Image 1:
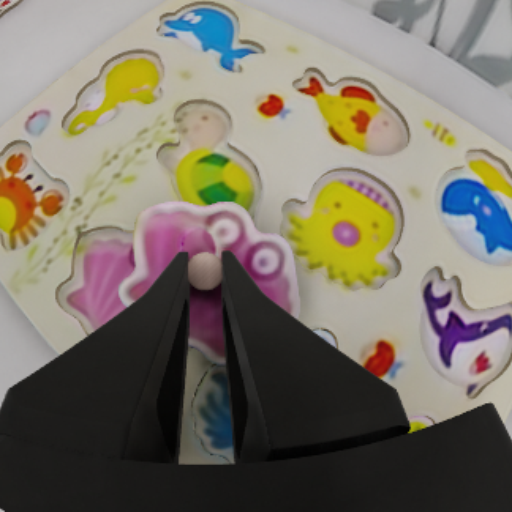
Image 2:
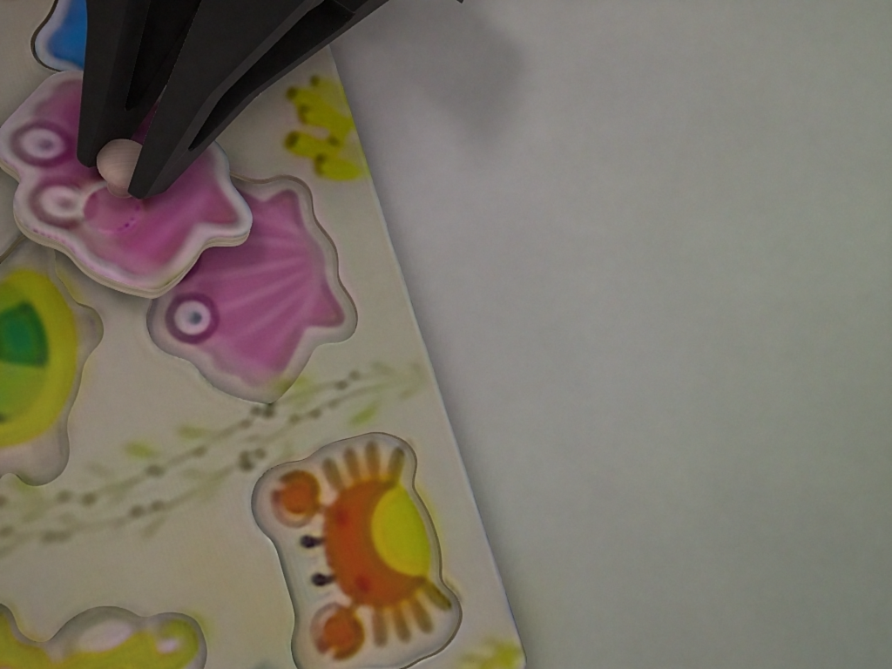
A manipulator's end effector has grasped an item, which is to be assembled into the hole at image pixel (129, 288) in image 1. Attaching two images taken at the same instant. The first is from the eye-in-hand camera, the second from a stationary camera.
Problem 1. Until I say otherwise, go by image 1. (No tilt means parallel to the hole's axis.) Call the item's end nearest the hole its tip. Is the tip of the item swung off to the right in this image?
No.

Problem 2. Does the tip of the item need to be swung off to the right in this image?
Yes.

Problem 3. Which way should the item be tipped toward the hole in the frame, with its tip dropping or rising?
dropping

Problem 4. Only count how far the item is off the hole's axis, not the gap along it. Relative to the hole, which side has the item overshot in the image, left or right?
Right

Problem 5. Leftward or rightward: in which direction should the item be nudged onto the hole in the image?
Leftward

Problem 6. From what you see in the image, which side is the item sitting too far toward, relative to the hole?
The right
